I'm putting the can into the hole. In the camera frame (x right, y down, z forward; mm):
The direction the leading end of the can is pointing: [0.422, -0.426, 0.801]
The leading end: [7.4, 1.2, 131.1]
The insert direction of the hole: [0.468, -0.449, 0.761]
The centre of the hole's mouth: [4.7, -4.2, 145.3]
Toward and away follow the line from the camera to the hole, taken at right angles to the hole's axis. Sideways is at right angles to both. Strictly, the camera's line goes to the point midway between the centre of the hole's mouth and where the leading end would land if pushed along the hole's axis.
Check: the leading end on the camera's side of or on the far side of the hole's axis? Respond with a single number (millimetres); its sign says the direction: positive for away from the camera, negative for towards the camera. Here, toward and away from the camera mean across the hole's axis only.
-7.6

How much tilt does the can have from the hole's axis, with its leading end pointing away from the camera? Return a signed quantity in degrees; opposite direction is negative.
4

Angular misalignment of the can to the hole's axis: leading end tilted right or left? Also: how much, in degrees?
1° left

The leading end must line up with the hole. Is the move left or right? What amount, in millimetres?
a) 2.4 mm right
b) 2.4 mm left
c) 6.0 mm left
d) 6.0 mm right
c
